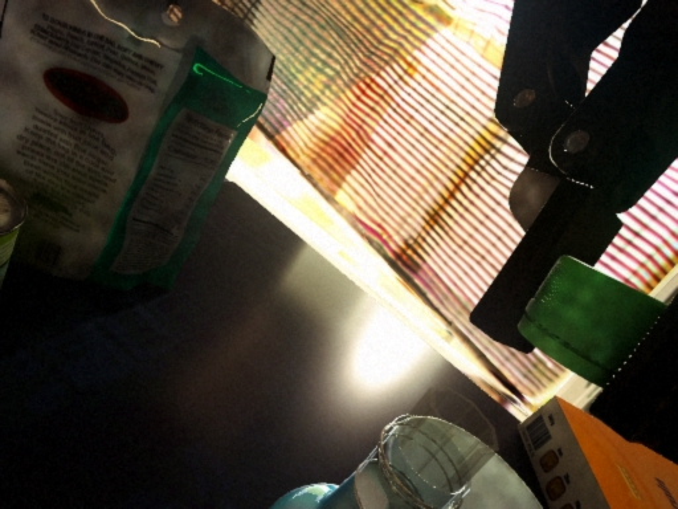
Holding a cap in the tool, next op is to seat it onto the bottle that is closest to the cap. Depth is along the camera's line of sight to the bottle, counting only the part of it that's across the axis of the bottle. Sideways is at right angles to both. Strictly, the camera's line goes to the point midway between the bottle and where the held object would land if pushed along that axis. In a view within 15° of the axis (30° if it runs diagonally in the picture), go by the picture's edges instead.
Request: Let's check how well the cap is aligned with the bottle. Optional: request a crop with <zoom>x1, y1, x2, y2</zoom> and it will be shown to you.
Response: <zoom>300, 149, 660, 509</zoom>
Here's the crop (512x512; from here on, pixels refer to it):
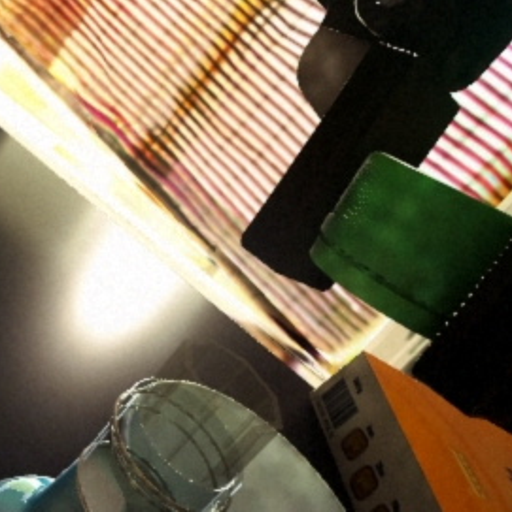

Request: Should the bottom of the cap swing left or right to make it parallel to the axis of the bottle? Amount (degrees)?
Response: 9° left

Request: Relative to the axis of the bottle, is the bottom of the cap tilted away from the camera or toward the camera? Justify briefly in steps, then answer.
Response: If it were straight, the cap would be seen about 76° from end-on
It's seen about 80° from end-on
Its top leans 80 - 76 = 4° away from the camera, so its bottom points toward the camera
Answer: Toward

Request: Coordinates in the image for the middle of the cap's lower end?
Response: (387,298)

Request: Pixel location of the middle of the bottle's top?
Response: (232,381)

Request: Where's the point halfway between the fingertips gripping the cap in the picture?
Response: (359,327)

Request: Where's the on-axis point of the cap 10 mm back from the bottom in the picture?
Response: (426,242)

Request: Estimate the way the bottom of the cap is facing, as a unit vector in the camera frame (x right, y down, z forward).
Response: [-0.43, 0.87, 0.22]

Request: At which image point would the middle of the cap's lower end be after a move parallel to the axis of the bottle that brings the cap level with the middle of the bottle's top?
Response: (267,424)

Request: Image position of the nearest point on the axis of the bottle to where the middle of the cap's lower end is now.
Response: (343,258)
